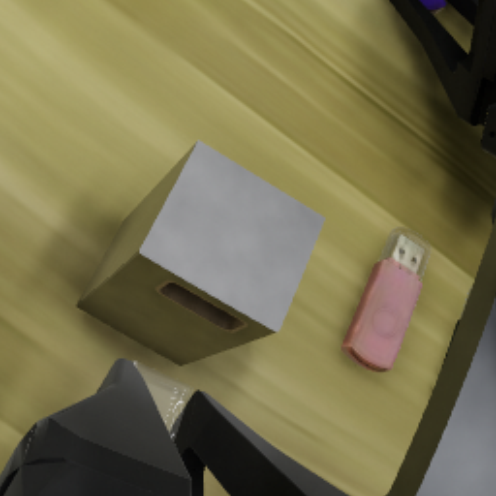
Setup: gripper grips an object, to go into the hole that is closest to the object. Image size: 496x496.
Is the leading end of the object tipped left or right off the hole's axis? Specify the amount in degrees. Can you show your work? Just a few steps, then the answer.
Leading end at (156, 375)
10 mm back along its center line: (142, 416)
If it were straight, that would be at (136, 414)
The difference has a component of 6.0 px right
At about 4.64 px/mm, that's 6.0 / 4.64 = 1.3 mm
Its rear end leans asin(1.3 / 10) = 7° that way, so its leading end points left
Final answer: 7 degrees left
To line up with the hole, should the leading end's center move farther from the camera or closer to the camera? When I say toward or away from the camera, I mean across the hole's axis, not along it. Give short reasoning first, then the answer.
Leading end at (156, 375), hole at (201, 307)
Gap along the axis ≈ 21.0 mm
Pushed straight in, it lands at (195, 295)
Its miss has a component of 8.2 px closer to the camera
Scale that way ≈ 1.44 px/mm
Offset = 8.2 / 1.44 = 5.7 mm
Final answer: Farther
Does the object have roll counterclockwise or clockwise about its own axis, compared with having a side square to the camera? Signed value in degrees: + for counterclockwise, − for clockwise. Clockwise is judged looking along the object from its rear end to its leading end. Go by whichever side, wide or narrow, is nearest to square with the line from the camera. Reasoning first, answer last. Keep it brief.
Across its leading end, its midline runs from (123, 360) to (188, 389)
Square to the camera, that would run from (120, 363) to (192, 386)
So it's rolled about 23° clockwise
Final answer: -23
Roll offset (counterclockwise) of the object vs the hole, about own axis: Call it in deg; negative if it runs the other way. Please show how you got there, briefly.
Across its leading end, its midline runs from (123, 360) to (188, 389)
Matched to the hole, that would run from (121, 360) to (190, 388)
So it's rolled about 8° clockwise
Final answer: -8
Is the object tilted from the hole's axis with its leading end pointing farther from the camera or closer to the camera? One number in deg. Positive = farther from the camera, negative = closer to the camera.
2
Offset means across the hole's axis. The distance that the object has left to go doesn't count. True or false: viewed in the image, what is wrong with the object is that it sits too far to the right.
False
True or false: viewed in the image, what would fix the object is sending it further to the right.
True
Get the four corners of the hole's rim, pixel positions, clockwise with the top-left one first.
(156, 291), (172, 280), (246, 323), (227, 331)
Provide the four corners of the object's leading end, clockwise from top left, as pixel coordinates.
(116, 362), (131, 358), (196, 387), (179, 390)
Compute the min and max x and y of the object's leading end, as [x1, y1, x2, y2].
[116, 358, 196, 390]
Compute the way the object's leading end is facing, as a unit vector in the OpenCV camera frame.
[0.31, -0.75, 0.58]
